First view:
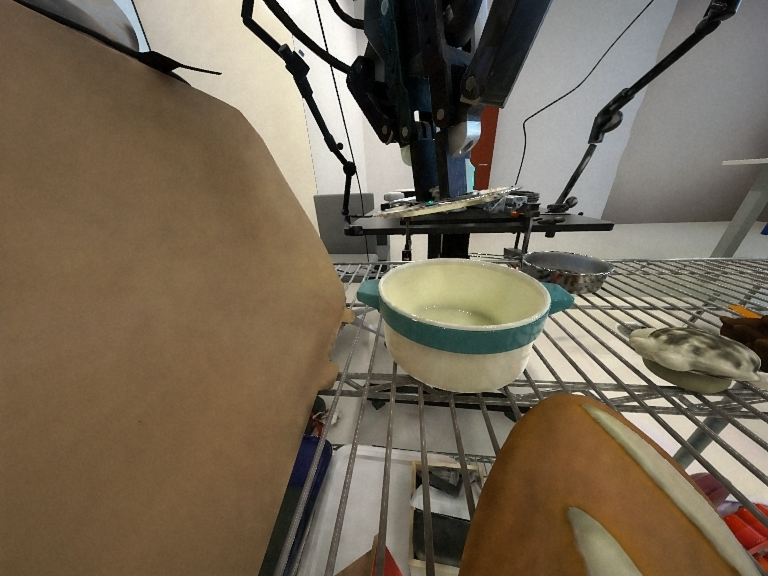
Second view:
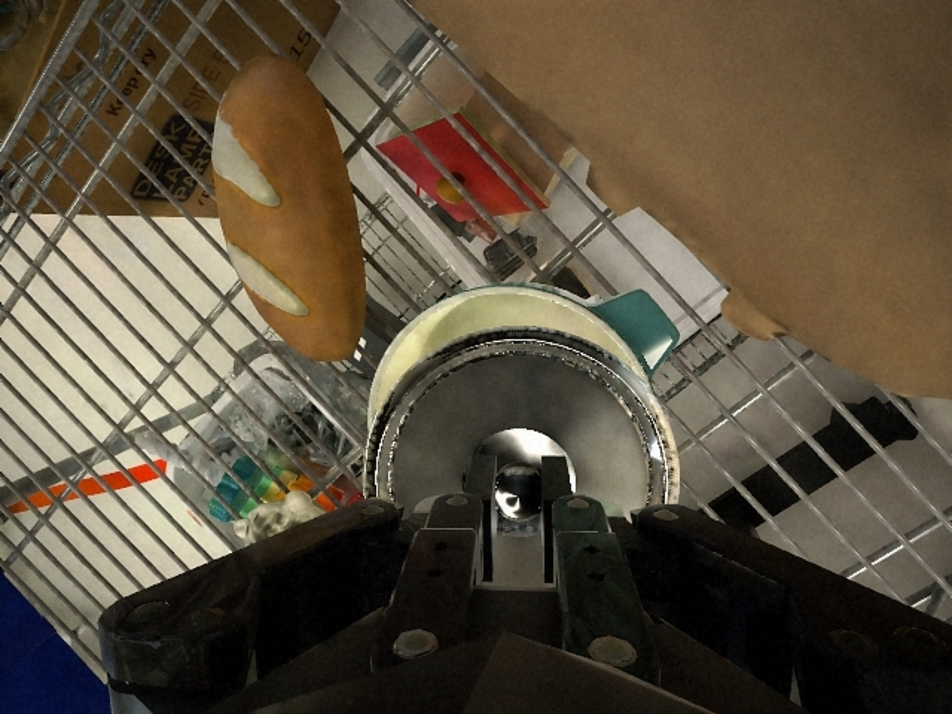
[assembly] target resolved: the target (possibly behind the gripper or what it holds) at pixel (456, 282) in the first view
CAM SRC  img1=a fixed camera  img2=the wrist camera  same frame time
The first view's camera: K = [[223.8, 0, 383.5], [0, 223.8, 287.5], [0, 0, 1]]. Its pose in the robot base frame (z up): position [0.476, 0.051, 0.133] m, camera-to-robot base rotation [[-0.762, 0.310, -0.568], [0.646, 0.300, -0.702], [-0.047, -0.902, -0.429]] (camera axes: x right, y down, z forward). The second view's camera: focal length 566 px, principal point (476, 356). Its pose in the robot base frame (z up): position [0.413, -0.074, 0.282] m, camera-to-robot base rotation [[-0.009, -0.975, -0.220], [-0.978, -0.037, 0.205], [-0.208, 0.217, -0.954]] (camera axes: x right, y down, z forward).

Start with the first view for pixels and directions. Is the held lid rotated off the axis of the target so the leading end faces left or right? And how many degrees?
Right, 9°
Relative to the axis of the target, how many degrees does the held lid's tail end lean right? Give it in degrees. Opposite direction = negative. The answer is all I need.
-9
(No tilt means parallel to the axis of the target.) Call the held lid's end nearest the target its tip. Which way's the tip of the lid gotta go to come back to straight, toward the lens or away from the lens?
Away
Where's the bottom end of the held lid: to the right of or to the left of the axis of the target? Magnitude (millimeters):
Left, 15 mm
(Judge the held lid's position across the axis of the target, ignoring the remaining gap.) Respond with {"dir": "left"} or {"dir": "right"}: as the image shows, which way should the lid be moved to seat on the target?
{"dir": "right"}
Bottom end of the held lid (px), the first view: (441, 206)
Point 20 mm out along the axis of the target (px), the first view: (458, 258)
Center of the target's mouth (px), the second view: (506, 434)
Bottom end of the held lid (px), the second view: (518, 478)
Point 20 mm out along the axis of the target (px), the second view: (498, 452)
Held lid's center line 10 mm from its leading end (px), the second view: (518, 491)
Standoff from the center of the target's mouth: 58 mm
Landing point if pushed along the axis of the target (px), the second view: (537, 420)
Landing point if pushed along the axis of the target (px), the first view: (437, 280)
